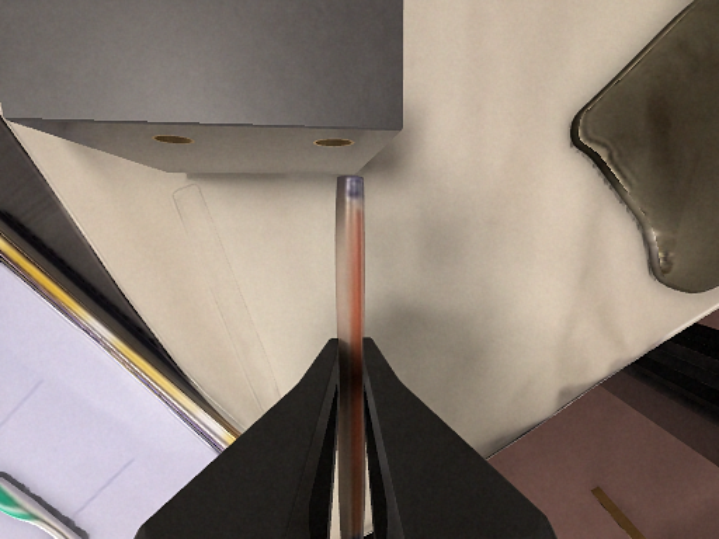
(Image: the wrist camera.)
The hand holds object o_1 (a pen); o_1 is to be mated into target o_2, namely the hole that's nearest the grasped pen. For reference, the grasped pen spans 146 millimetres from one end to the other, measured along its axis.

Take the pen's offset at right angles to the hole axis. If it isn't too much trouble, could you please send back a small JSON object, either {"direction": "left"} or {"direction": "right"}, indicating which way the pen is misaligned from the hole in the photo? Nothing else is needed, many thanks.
{"direction": "right"}
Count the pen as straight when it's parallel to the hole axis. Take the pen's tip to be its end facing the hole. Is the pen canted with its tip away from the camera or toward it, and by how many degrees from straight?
Tip away from the camera, 6°
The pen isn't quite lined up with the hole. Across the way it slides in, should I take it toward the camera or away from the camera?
toward
